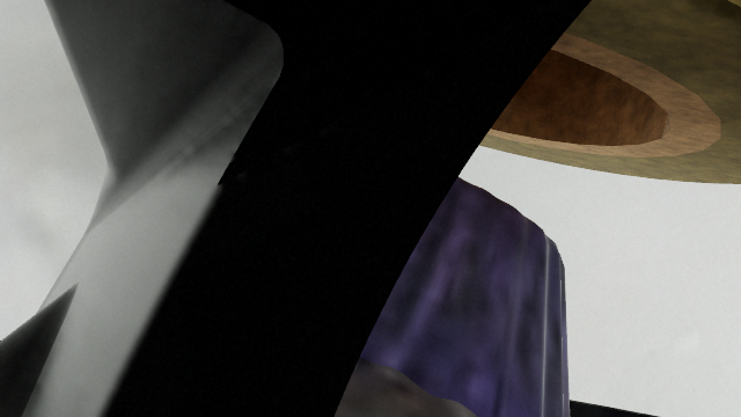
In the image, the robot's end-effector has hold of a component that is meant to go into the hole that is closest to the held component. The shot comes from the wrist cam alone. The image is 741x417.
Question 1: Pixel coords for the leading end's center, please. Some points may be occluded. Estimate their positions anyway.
(442, 206)
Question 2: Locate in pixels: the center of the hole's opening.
(479, 90)
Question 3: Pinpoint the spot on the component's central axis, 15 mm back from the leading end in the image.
(386, 326)
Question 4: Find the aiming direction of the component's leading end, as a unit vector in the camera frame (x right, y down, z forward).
[0.43, -0.88, 0.20]
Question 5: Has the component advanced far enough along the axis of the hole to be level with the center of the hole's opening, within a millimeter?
no
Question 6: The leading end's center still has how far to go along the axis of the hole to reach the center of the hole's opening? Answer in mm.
14.6 mm
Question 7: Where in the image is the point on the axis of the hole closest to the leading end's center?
(444, 208)
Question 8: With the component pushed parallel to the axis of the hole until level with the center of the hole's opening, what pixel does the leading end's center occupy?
(477, 84)
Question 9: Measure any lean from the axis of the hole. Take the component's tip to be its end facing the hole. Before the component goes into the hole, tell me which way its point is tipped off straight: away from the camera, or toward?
Away
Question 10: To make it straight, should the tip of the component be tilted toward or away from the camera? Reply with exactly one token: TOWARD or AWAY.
TOWARD
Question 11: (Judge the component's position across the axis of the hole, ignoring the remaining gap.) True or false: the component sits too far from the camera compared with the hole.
False
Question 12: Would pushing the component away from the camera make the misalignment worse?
No
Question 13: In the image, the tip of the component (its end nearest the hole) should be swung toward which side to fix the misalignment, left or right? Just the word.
left
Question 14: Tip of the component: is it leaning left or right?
Right.
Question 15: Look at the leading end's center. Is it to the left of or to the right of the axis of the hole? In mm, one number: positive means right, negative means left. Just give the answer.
-0.4
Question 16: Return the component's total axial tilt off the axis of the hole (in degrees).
14
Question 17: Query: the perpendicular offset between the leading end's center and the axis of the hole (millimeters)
2.5
